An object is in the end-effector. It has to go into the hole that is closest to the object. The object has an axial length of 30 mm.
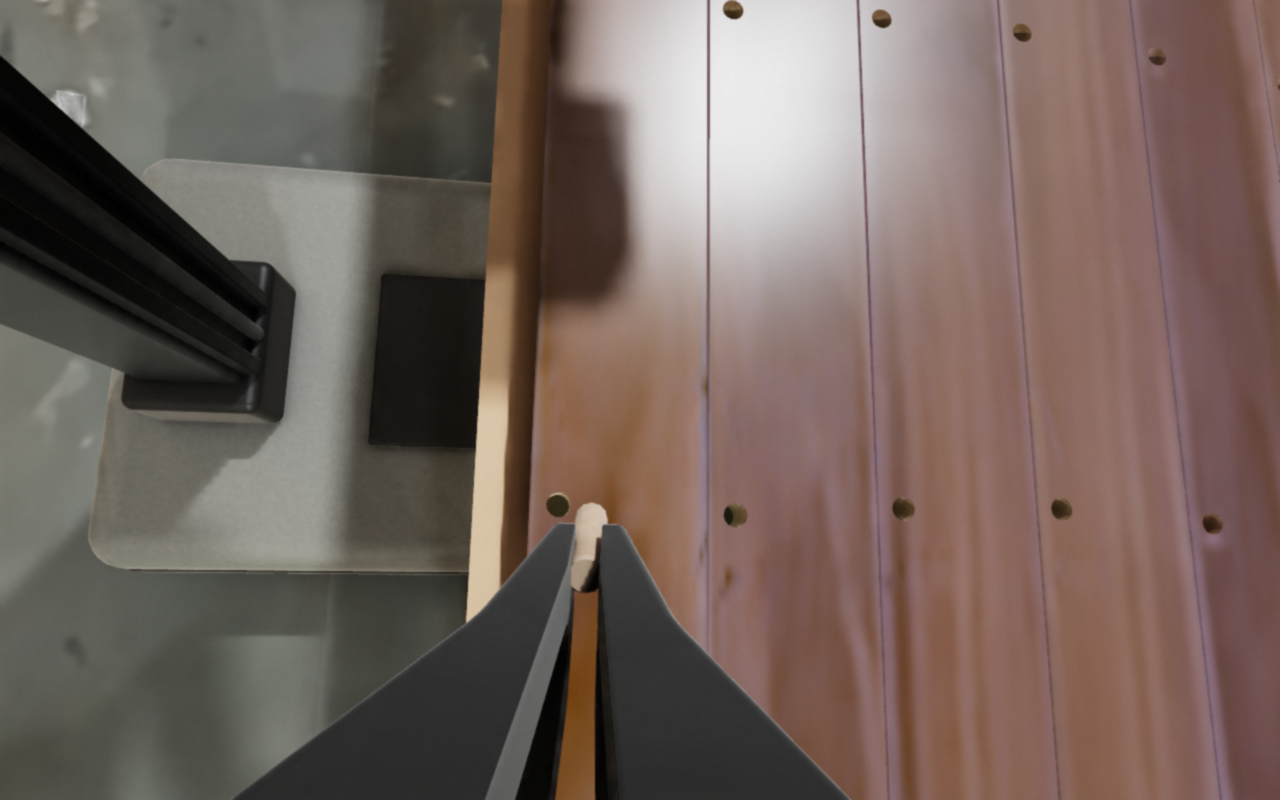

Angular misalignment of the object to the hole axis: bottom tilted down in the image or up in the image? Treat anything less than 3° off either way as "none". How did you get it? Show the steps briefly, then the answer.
Bottom at [591, 517]
30 mm back along its center line: [585, 575]
If it were straight, that would be at [607, 512]
The difference has a component of 63.4 px down in the image
At about 7.41 px/mm, that's 63.4 / 7.41 = 8.6 mm
Its back end leans asin(8.6 / 30) = 17° that way, so its bottom points up in the image
=> up
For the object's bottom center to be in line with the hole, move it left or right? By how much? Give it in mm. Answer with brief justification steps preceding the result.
Bottom at [591, 517], hole at [558, 504]
Gap along the axis ≈ 30.9 mm
Pushed straight in, it lands at [580, 520]
Its miss has a component of 22.3 px right
Scale that way ≈ 4.62 px/mm
Offset = 22.3 / 4.62 = 4.8 mm
=> left, 4.8 mm
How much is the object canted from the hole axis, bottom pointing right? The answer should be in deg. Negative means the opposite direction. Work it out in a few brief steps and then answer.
Bottom at [591, 517]
30 mm back along its center line: [585, 575]
If it were straight, that would be at [607, 512]
The difference has a component of 20.5 px left
At about 7.26 px/mm, that's 20.5 / 7.26 = 2.8 mm
Its back end leans asin(2.8 / 30) = 5° that way, so its bottom points right
=> 5
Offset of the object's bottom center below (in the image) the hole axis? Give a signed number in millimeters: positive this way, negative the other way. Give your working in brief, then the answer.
Bottom at [591, 517], hole at [558, 504]
Gap along the axis ≈ 30.9 mm
Pushed straight in, it lands at [580, 520]
Its miss has a component of 15.7 px down in the image
Scale that way ≈ 4.65 px/mm
Offset = 15.7 / 4.65 = 3.4 mm
=> 3.4
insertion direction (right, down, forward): [-0.14, 0.17, 0.98]
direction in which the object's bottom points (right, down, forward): [-0.04, -0.11, 0.99]
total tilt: 17°
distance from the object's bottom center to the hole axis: 5.9 mm
